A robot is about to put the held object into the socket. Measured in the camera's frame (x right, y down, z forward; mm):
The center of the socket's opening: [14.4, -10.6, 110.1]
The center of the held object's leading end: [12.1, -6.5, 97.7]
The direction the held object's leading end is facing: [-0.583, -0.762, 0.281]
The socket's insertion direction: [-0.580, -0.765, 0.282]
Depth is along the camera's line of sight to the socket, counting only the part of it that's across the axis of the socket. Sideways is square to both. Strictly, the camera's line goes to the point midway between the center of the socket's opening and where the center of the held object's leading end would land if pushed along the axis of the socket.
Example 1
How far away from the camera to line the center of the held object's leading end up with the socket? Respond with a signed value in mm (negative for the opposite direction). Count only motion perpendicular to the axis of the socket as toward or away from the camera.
12

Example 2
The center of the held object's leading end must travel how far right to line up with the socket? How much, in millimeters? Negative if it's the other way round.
2

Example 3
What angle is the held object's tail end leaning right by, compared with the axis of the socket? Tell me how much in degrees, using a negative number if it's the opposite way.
0
